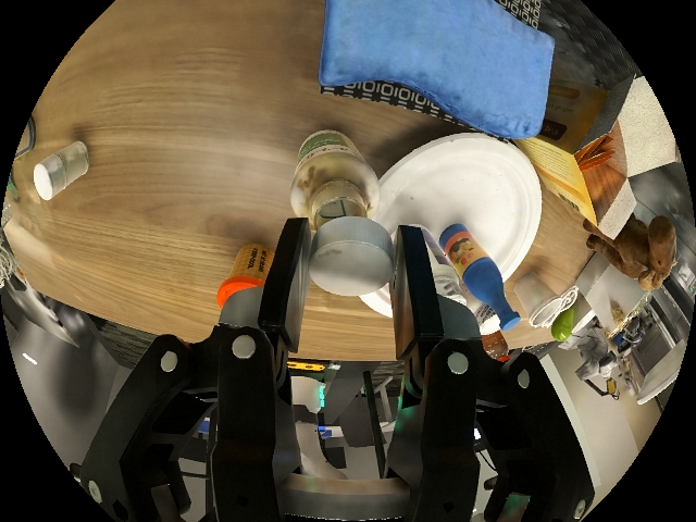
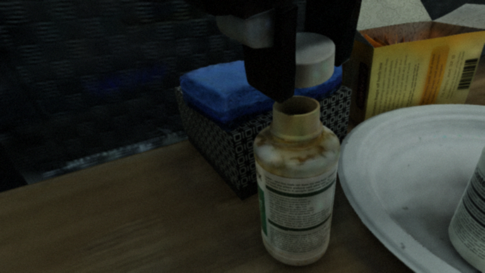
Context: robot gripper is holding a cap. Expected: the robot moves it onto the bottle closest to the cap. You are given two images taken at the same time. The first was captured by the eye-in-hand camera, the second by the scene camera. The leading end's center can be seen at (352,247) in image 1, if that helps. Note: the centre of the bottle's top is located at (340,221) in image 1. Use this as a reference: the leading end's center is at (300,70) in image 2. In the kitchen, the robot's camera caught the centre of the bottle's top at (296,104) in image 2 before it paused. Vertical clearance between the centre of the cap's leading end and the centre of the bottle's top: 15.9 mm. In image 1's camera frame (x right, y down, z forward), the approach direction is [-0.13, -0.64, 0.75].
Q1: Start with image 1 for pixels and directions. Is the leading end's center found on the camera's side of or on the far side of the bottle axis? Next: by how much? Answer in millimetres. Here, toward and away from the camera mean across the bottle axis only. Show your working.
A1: Image 1: leading end at (352,247), bottle at (340,221)
Image 2: leading end at (300,70), bottle at (296,104)
Let g be the gap along the axis, d the offset away from image 1's camera, and s the offset to the right in image 1
s ≈ 1.9 mm
In image 1 it looks 9.3 mm out along the axis: 0.52 g + 0.85 d - 0.02 s = 9.3
In image 2 it looks 14.8 mm out along the axis: 0.9 g - 0.22 d + 0.38 s = 14.8
Solving: g = 15.9 mm, d = 1.2 mm
=> 1.2 mm to the far side
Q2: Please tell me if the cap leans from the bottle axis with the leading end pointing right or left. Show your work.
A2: Leading end at (352,247)
10 mm back along its center line: (350,270)
If it were straight, that would be at (356,267)
The difference has a component of 6.4 px left
At about 3.25 px/mm, that's 6.4 / 3.25 = 2.0 mm
Its tail end leans asin(2.0 / 10) = 12° that way, so its leading end points right
=> right
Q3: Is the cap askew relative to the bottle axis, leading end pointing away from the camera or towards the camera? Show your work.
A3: If it were straight, the cap would be seen about 38° from end-on
It's seen about 45° from end-on
Its tail end leans 45 - 38 = 7° away from the camera, so its leading end points towards the camera
=> towards
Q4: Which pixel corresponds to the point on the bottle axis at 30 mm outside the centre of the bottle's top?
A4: (352,274)
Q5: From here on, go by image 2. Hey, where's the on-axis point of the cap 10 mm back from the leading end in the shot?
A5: (301,48)
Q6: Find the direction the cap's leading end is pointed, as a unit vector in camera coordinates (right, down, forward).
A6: [0.13, 0.71, 0.70]
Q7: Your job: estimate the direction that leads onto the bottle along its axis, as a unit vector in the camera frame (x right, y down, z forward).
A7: [0.09, 0.85, 0.52]
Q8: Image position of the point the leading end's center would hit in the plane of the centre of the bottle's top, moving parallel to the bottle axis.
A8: (300,103)
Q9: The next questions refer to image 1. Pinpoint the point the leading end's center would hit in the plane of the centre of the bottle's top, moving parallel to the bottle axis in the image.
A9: (346,223)
